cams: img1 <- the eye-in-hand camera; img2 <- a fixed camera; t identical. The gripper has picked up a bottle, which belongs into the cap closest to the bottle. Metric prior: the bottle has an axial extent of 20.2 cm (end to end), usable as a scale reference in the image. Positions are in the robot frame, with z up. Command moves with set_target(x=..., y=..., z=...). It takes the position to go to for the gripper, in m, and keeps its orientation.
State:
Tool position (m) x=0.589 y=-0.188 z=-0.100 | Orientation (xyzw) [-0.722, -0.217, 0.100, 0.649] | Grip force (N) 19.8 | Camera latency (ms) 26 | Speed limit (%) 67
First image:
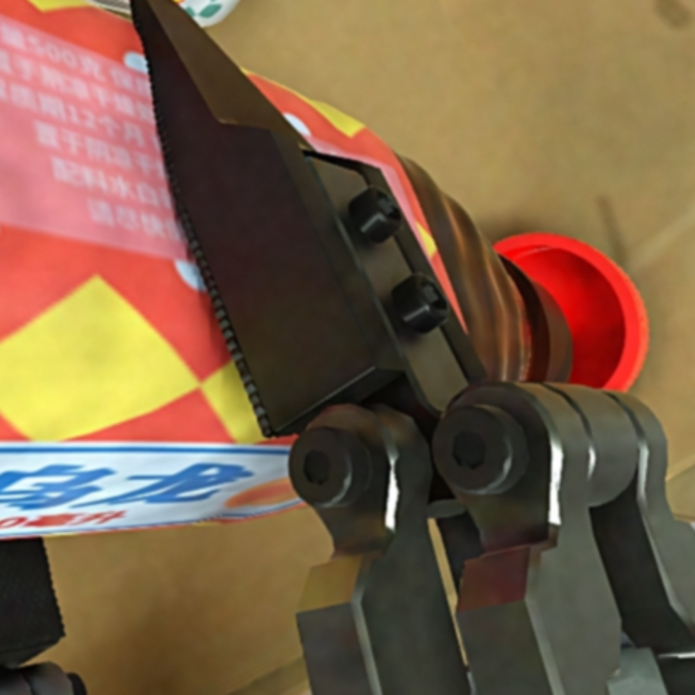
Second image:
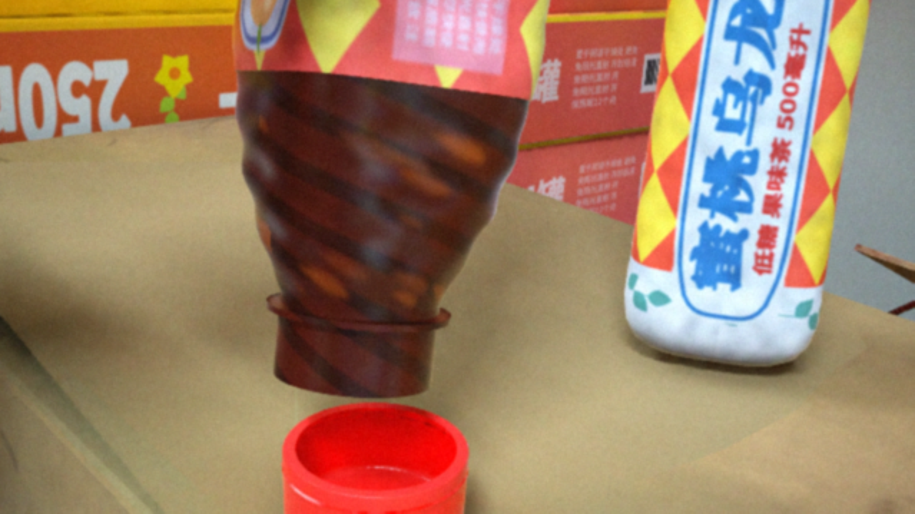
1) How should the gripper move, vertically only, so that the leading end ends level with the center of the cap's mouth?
set_target(x=0.589, y=-0.188, z=-0.113)

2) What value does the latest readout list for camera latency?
26 ms

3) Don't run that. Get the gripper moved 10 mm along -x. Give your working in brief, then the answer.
Now at x=0.589 y=-0.188 z=-0.100
Move by x=-0.010 y=0.000 z=0.000
x: 0.589 - 0.010 = 0.579
y: -0.188 + 0.000 = -0.188
z: -0.100 + 0.000 = -0.100
Answer: set_target(x=0.579, y=-0.188, z=-0.100)
